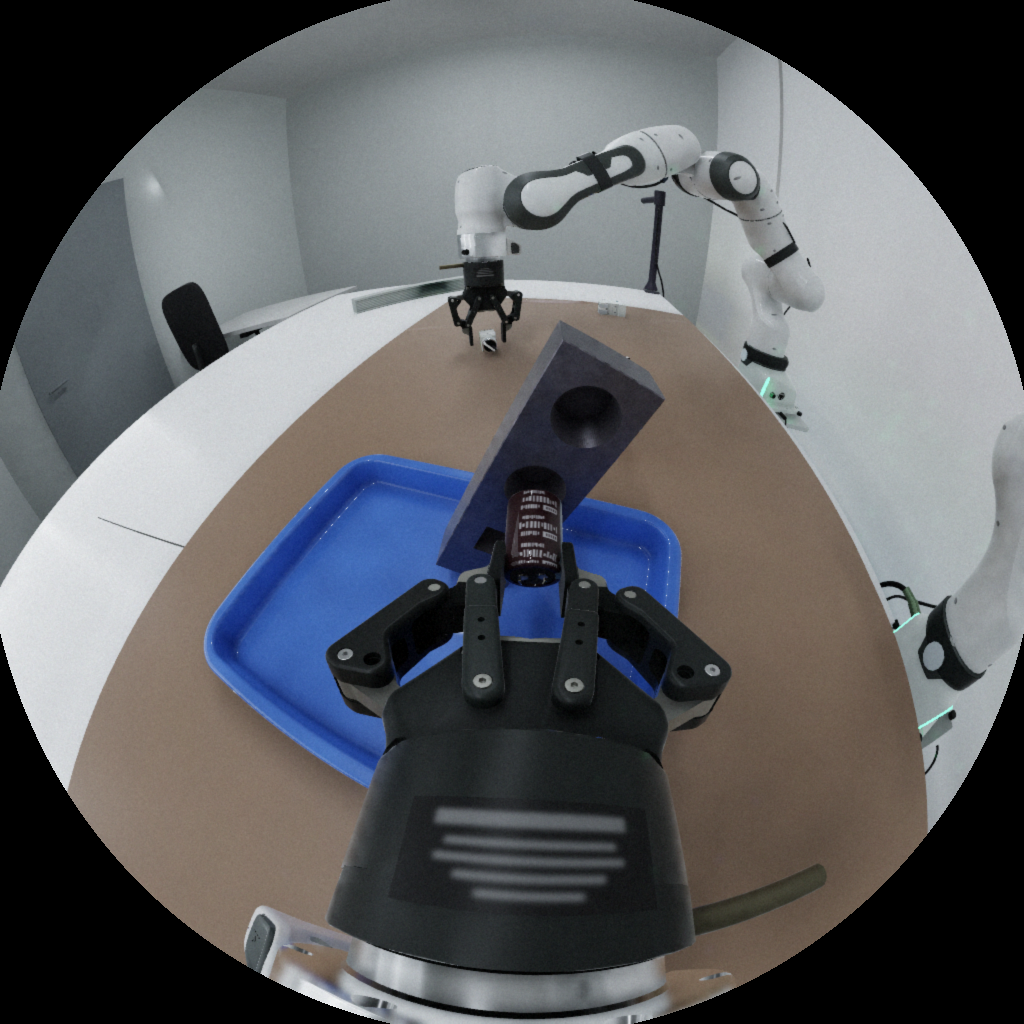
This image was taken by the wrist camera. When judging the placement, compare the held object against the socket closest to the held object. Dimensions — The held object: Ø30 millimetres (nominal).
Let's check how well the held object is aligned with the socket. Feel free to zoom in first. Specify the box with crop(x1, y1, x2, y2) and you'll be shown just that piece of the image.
crop(440, 430, 620, 610)
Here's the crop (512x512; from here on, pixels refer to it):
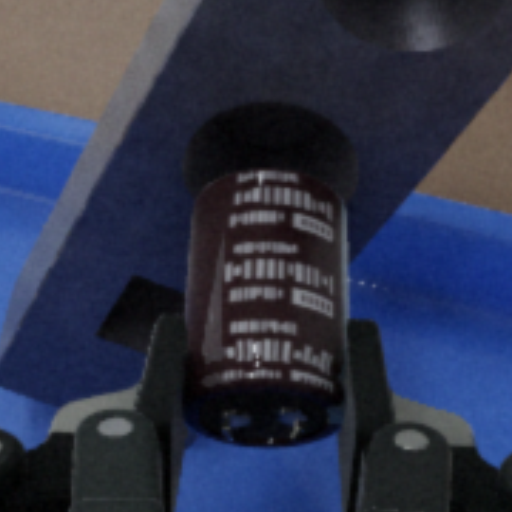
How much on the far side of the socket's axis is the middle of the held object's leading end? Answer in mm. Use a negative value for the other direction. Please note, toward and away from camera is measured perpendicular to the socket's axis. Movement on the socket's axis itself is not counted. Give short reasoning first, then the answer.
Leading end at [269, 210], socket at [270, 172]
Gap along the axis ≈ 6.4 mm
Pushed straight in, it lands at [270, 188]
Its miss has a component of 16.3 px away from the camera
Scale that way ≈ 3.78 px/mm
Offset = 16.3 / 3.78 = 4.3 mm
=> 4.3
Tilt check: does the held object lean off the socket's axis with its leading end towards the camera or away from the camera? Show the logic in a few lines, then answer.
Leading end at [269, 210]
30 mm back along its center line: [265, 348]
If it were straight, that would be at [264, 328]
The difference has a component of 22.5 px away from the camera
At about 3.6 px/mm, that's 22.5 / 3.6 = 6.2 mm
Its rear end leans asin(6.2 / 30) = 12° that way, so its leading end points towards the camera
=> towards
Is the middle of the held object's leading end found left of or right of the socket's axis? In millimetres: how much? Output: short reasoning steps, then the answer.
Leading end at [269, 210], socket at [270, 172]
Gap along the axis ≈ 6.4 mm
Pushed straight in, it lands at [270, 188]
Its miss has a component of 0.8 px right
Scale that way ≈ 5.05 px/mm
Offset = 0.8 / 5.05 = 0.2 mm
=> 0.2 mm right
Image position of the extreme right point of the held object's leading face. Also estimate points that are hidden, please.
[345, 213]
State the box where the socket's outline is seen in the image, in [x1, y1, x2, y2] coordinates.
[183, 102, 358, 235]
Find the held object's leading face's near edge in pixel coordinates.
[271, 164]
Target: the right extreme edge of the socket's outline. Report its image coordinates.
[358, 176]
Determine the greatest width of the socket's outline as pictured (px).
176
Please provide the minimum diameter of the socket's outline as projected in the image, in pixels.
133
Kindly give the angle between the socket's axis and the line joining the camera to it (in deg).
41
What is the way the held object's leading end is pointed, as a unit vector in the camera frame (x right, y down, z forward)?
[0.06, -0.83, 0.55]
